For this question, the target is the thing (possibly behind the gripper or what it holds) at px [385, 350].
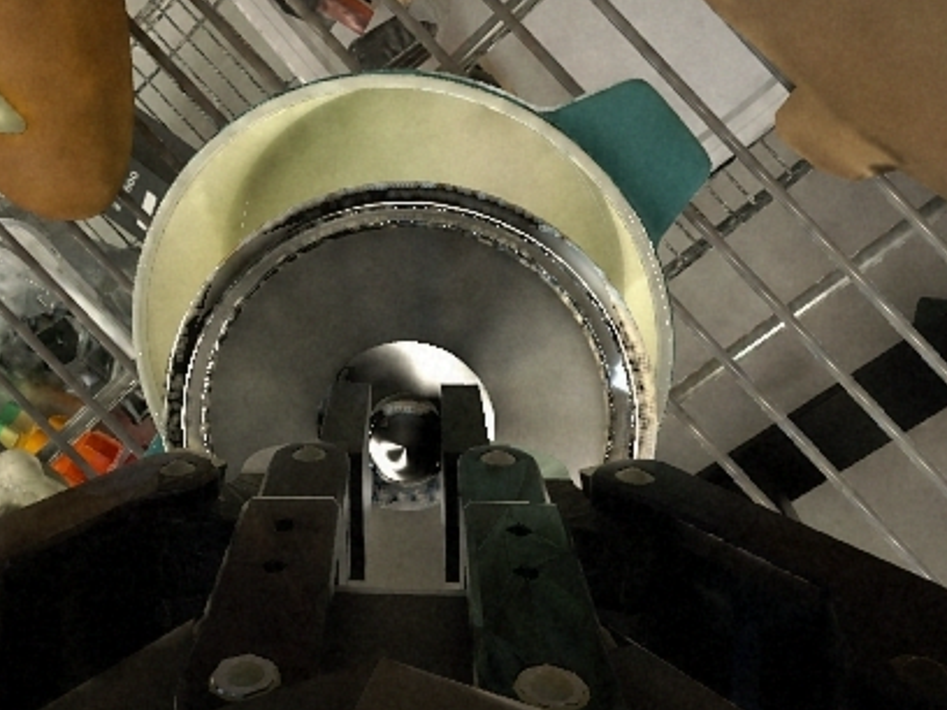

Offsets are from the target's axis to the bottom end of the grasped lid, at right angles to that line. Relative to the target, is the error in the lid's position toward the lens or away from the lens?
Away from the lens

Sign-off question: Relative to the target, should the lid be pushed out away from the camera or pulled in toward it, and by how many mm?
In toward the camera, 3.3 mm

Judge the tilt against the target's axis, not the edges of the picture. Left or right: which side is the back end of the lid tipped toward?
Right

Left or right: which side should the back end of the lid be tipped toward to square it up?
Left

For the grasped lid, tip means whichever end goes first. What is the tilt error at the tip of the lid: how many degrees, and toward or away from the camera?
6.1° away from the camera

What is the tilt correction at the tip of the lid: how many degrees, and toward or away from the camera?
6.1° toward the camera

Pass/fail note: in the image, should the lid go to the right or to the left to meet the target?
To the left

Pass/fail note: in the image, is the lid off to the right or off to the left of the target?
Off to the right
